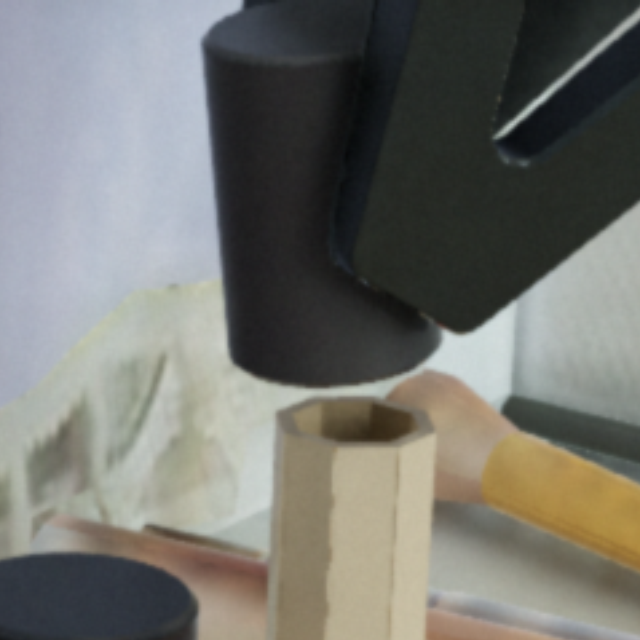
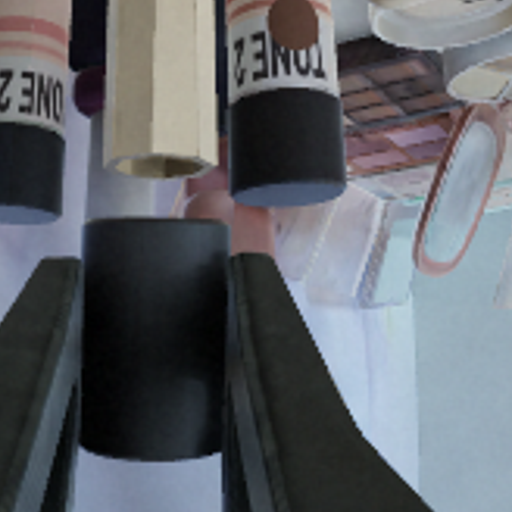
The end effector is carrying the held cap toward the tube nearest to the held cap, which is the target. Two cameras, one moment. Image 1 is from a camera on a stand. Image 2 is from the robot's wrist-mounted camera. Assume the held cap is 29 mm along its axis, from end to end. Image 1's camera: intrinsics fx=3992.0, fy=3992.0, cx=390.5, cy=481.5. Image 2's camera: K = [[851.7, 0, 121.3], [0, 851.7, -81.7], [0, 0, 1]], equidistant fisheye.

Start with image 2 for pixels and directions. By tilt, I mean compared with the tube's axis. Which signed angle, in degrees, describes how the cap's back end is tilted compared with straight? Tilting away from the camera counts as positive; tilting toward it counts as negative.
+8°

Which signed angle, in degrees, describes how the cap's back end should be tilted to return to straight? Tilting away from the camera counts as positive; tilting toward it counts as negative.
-8°

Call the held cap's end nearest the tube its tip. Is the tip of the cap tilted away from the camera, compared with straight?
No

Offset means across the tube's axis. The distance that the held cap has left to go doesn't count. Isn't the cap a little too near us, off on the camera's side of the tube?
No

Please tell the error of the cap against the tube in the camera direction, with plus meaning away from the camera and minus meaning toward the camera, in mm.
+2 mm
